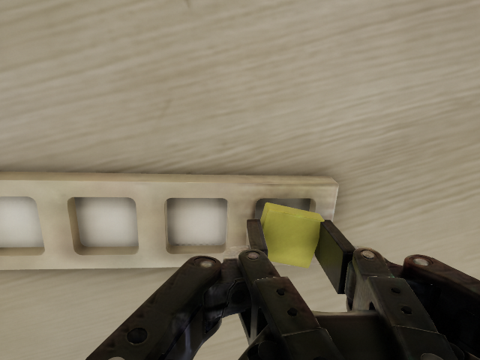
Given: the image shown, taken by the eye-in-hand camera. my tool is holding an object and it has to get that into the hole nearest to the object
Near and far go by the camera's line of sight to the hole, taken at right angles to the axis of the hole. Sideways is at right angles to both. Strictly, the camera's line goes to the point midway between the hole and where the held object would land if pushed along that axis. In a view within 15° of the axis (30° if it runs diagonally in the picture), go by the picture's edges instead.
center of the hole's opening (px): (283, 226)
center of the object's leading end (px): (285, 230)
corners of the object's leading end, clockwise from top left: (265, 201), (319, 213), (303, 258), (251, 248)
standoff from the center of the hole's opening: 7.6 mm
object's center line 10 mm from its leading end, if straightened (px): (289, 240)
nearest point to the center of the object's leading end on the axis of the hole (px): (286, 232)
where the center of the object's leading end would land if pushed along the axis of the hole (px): (282, 224)
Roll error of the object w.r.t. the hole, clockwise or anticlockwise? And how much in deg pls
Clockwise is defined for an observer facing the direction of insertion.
clockwise, 11°
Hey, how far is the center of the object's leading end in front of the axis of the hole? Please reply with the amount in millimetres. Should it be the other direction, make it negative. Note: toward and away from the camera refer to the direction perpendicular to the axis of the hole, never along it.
1.6
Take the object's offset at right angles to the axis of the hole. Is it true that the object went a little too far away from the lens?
No
